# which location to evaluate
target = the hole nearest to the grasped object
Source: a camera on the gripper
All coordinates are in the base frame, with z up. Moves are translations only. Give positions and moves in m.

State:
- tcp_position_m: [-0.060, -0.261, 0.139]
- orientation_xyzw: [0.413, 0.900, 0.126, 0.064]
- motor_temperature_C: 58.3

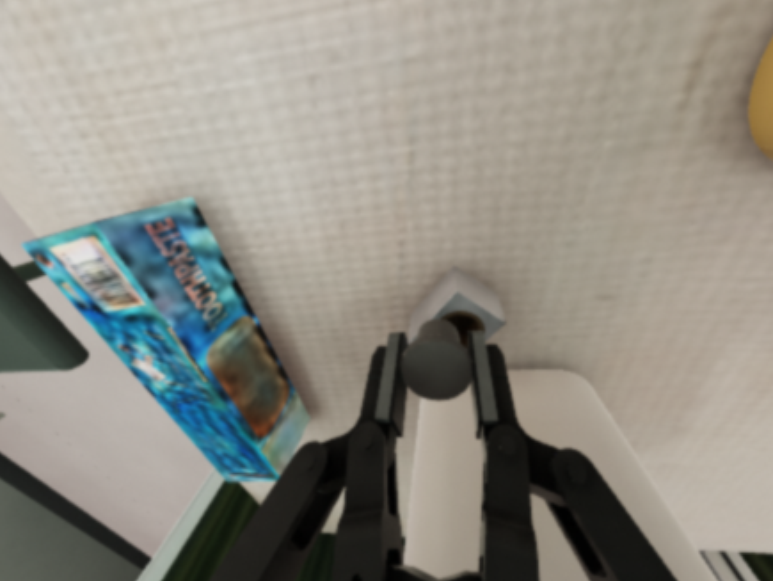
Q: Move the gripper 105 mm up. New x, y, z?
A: [-0.060, -0.261, 0.244]
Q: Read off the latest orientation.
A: [0.413, 0.900, 0.126, 0.064]
